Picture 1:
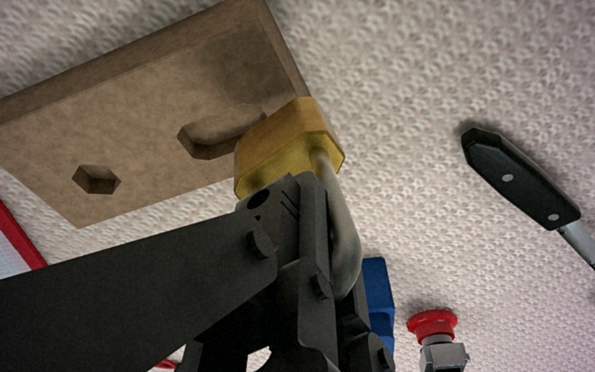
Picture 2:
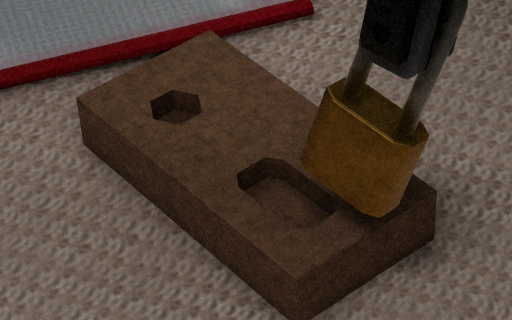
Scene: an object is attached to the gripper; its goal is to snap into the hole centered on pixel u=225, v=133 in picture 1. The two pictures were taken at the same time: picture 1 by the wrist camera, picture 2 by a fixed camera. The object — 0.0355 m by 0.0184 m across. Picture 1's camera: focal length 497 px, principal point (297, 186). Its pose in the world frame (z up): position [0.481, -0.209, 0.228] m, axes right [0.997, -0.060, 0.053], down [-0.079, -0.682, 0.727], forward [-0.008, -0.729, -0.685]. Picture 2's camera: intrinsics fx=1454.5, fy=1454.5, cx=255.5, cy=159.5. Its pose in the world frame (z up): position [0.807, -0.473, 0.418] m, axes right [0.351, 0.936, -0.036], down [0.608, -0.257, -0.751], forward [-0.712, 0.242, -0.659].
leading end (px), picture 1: (281, 135)
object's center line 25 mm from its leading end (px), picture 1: (287, 166)
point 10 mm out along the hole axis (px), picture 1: (223, 149)
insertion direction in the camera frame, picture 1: [-0.05, -0.73, 0.68]
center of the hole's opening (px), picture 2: (285, 192)
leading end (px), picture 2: (348, 182)
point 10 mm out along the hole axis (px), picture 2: (285, 171)
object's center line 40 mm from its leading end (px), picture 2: (386, 89)
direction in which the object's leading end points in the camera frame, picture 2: [-0.27, 0.75, 0.61]
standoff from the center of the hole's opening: 19.8 mm
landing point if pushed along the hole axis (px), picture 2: (347, 225)
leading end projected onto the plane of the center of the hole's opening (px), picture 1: (280, 102)
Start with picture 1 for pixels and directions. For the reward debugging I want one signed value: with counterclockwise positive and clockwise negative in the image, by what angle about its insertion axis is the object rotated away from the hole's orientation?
11°
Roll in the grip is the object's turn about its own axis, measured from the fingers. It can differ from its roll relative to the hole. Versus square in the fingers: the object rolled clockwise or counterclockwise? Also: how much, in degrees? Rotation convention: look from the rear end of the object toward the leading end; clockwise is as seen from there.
counterclockwise, 1°
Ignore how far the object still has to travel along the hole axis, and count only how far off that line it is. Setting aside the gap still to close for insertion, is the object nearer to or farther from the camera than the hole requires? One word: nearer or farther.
nearer
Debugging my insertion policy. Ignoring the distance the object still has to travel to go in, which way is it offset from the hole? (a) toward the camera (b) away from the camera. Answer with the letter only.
a
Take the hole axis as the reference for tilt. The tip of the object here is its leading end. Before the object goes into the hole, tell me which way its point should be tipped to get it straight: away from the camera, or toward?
Toward
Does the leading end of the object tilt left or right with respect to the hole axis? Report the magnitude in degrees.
left, 2°
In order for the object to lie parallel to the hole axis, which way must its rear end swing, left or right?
left
